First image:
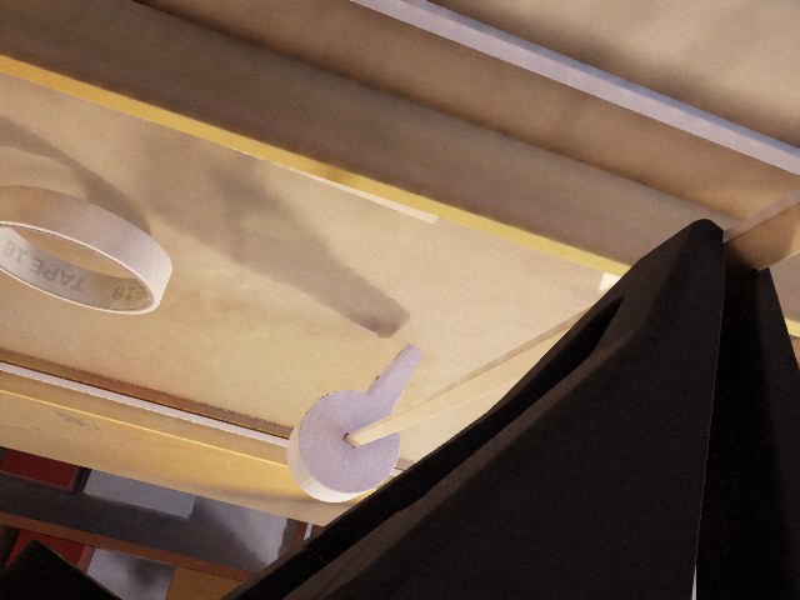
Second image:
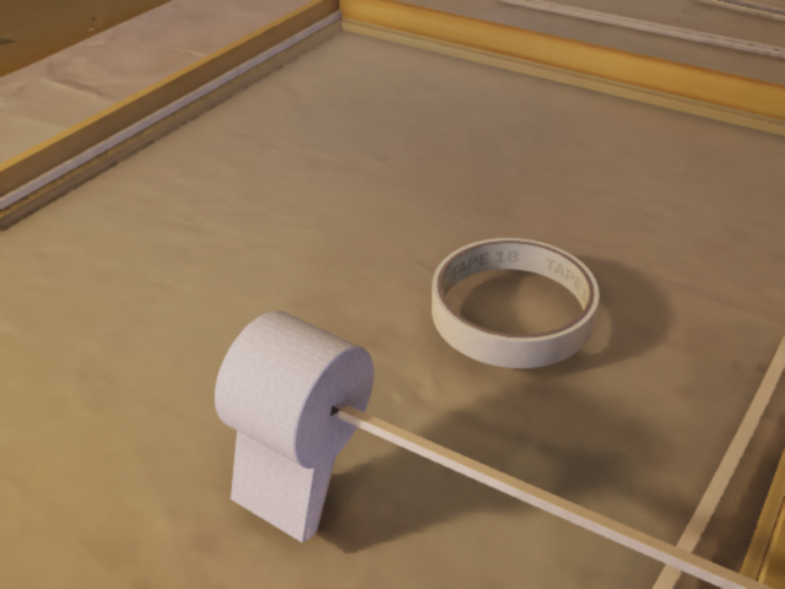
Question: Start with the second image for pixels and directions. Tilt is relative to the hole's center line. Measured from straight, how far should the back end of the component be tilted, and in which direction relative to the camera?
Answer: 4°, away from the camera

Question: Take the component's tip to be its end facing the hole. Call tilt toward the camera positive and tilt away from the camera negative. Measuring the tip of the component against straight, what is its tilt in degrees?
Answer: -4°

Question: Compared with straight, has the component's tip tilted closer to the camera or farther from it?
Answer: Farther from the camera.

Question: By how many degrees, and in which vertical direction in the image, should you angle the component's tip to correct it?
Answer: 3° up

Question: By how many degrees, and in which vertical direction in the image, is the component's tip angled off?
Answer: 3° down
